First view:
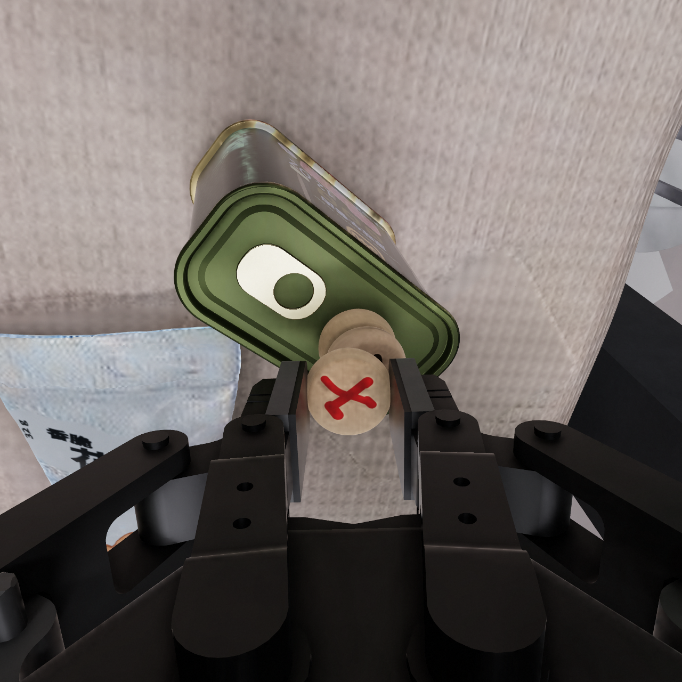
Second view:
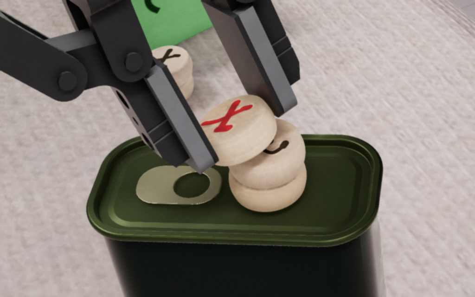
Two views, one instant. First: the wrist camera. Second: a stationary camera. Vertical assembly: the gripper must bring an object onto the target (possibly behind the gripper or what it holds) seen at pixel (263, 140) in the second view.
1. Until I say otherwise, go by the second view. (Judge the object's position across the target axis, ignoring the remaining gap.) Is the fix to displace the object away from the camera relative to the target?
Yes
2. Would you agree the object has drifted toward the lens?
Yes
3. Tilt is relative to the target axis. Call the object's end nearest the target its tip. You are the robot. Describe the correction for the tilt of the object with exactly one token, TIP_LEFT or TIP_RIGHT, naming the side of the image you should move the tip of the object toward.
TIP_LEFT
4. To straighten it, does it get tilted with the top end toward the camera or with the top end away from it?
Top toward
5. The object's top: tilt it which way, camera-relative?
Toward the camera.
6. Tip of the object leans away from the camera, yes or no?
No
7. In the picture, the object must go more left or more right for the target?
More right
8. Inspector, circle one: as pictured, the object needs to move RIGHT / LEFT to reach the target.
Right
